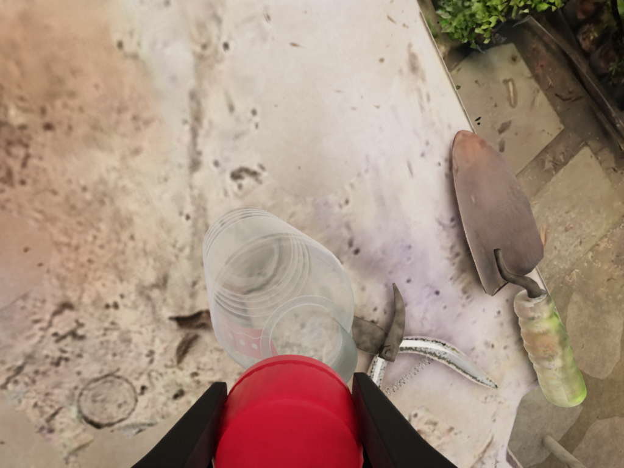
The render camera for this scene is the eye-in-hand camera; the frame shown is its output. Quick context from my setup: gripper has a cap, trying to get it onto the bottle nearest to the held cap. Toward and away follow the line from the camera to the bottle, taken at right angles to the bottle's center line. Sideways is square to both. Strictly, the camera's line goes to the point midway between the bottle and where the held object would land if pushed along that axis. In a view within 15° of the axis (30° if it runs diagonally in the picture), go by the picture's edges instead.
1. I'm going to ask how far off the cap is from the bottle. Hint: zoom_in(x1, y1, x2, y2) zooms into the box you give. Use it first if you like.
zoom_in(150, 168, 450, 468)
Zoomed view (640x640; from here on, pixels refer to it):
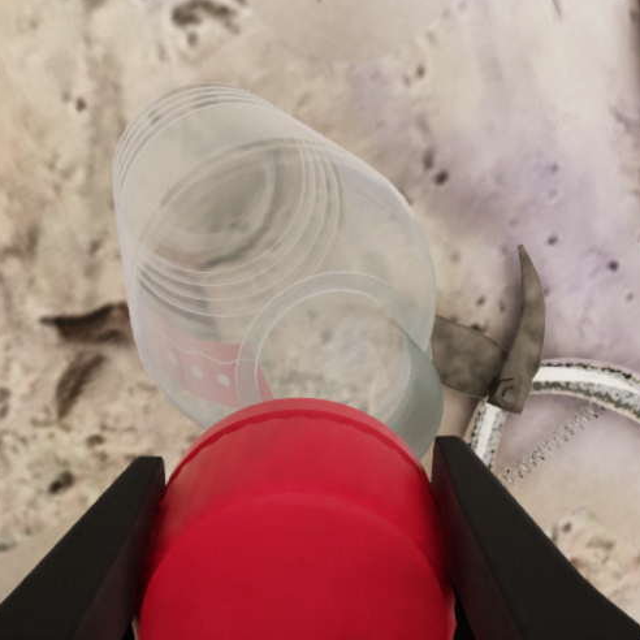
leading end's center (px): (299, 527)
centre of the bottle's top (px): (364, 412)
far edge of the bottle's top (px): (398, 479)
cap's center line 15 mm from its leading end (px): (295, 616)
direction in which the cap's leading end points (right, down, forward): [-0.02, -0.17, 0.98]
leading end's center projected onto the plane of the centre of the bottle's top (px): (255, 418)
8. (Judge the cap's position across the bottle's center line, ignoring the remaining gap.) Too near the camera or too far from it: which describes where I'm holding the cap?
Too near the camera.
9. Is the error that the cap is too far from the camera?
No
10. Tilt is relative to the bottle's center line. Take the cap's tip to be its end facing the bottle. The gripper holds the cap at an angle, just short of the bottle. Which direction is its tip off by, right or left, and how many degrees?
Right, 13 degrees
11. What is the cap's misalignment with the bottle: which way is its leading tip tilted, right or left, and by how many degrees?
Right, 13 degrees
